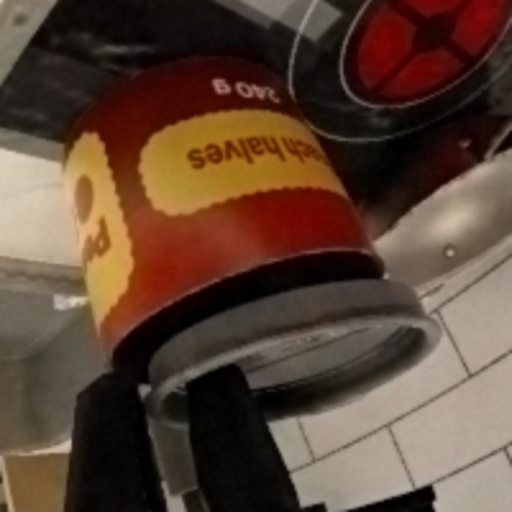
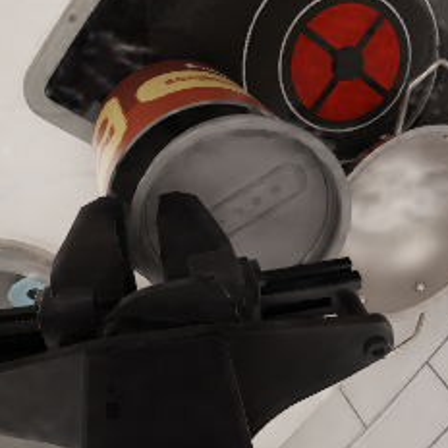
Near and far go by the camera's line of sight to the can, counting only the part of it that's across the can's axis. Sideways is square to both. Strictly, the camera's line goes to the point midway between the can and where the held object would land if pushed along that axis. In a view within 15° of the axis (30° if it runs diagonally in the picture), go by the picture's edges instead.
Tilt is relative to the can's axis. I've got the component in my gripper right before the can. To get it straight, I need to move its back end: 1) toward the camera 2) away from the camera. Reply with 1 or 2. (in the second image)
2

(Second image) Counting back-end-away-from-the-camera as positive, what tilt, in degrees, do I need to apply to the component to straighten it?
4 degrees

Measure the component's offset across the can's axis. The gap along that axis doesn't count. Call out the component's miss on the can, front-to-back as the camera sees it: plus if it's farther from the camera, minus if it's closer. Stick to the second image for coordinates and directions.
+4 mm

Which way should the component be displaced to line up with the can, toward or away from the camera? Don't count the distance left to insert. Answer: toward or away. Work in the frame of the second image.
toward

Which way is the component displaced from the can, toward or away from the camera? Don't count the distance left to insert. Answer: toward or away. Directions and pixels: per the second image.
away

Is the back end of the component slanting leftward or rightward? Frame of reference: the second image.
It slants leftward.

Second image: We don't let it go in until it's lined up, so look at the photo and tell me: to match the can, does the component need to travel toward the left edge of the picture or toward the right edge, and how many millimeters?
Toward the left edge, 5 mm
